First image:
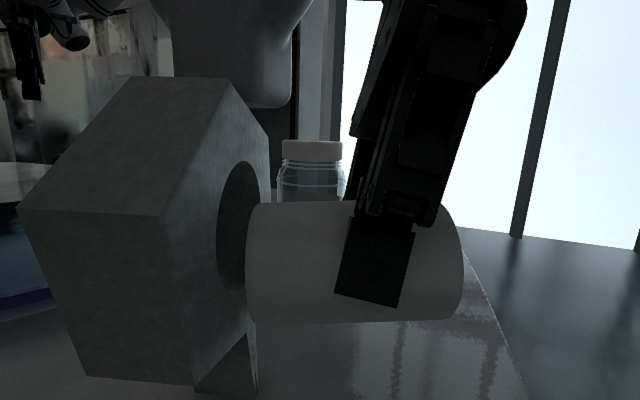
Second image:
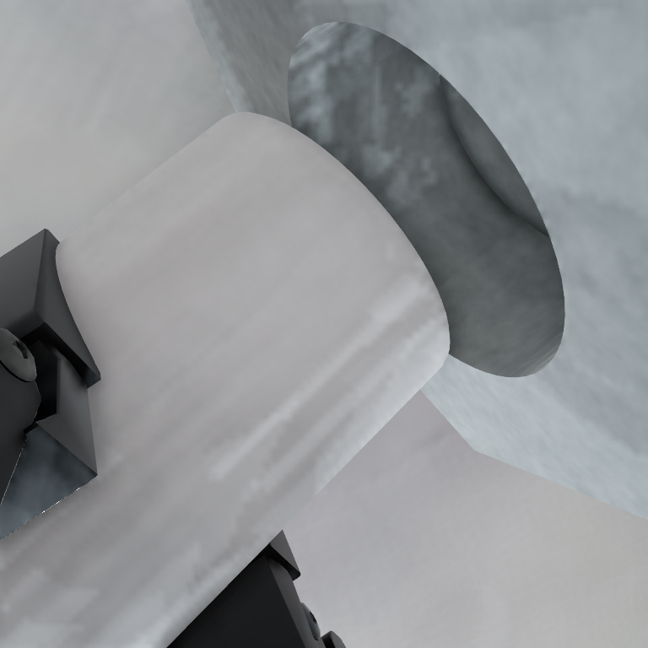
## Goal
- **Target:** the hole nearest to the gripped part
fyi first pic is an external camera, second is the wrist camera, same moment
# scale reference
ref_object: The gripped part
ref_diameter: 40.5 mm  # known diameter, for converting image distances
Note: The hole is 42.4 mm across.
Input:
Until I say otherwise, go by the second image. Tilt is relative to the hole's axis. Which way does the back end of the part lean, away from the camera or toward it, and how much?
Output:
Toward the camera, 1.7 degrees.
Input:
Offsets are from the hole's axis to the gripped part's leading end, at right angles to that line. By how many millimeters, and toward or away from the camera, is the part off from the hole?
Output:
13.0 mm away from the camera.
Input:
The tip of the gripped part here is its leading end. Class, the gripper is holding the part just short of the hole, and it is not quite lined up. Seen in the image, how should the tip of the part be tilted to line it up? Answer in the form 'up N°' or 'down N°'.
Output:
down 6.3°
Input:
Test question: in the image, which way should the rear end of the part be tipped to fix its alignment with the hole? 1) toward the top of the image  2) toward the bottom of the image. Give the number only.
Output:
1
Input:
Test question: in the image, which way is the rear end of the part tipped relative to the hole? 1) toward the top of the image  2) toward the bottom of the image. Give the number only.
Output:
2
